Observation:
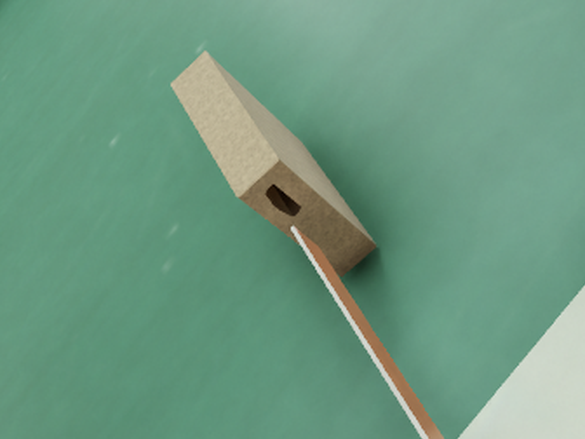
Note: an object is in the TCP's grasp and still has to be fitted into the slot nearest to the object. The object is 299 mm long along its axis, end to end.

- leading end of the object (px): [304, 237]
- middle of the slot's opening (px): [282, 202]
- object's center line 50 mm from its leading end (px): [396, 389]
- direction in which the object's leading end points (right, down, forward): [-0.41, -0.62, 0.67]
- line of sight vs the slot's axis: 43.4 degrees
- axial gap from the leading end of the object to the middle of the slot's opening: 17.1 mm
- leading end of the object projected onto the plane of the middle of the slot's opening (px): [276, 194]

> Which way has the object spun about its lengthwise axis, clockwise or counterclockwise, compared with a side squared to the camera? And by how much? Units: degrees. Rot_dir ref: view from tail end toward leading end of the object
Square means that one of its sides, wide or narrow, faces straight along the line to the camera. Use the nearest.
counterclockwise, 15.0 degrees

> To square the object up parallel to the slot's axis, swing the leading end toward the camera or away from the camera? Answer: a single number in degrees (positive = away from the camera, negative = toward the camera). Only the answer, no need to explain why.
-4.7

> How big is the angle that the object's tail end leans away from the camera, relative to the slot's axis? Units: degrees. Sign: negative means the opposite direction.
-4.7

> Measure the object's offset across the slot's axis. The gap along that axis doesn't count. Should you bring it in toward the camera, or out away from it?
Out away from it

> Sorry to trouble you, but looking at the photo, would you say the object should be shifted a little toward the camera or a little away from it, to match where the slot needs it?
away

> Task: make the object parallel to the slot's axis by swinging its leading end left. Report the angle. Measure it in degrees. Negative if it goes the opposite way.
1.3
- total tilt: 4.9 degrees
